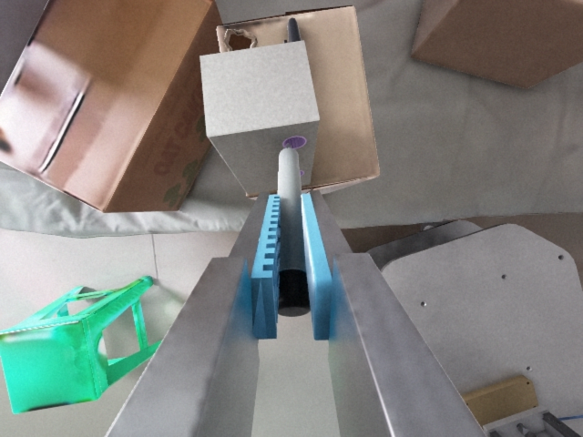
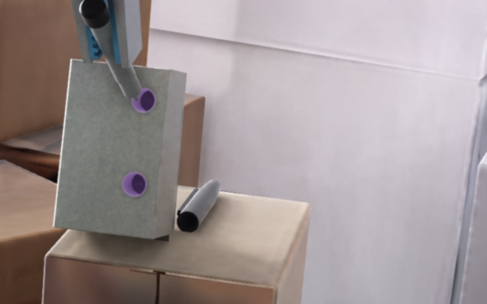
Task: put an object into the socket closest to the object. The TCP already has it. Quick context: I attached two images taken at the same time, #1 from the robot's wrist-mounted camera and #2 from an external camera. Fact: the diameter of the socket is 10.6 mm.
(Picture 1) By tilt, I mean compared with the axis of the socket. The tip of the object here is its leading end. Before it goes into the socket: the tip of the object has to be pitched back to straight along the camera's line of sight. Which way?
Toward the lens

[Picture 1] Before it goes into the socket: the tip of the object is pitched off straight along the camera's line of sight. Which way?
Away from the lens

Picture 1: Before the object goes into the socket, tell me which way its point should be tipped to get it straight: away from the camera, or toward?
Toward

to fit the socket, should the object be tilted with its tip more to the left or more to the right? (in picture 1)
left

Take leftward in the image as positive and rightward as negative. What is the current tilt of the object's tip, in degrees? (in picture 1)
-4°

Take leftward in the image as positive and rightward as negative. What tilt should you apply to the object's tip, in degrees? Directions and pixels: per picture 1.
4°

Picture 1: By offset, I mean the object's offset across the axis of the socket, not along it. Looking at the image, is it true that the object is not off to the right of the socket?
Yes

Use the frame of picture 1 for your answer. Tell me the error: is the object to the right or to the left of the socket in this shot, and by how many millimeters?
To the left, 3.0 millimeters

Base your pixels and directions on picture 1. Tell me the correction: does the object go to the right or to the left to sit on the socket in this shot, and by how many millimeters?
To the right, 3.0 millimeters
